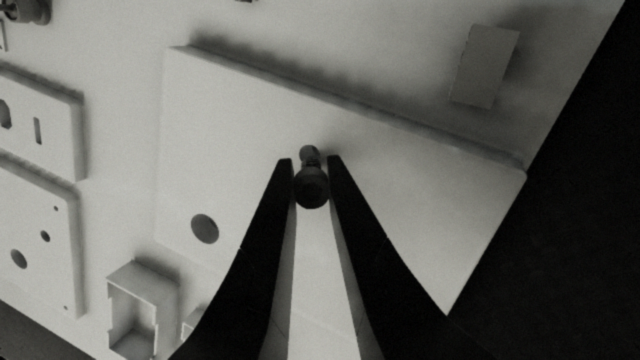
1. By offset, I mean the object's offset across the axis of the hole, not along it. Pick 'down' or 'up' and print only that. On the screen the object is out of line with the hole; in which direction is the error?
down
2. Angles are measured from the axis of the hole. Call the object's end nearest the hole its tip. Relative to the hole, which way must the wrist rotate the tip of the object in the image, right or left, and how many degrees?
Right, 22 degrees
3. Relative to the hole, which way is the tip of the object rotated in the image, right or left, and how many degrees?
Left, 22 degrees
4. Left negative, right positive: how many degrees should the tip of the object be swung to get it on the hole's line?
22°
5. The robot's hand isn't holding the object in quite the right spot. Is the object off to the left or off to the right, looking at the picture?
It's off to the right.
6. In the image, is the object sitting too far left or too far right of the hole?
Right
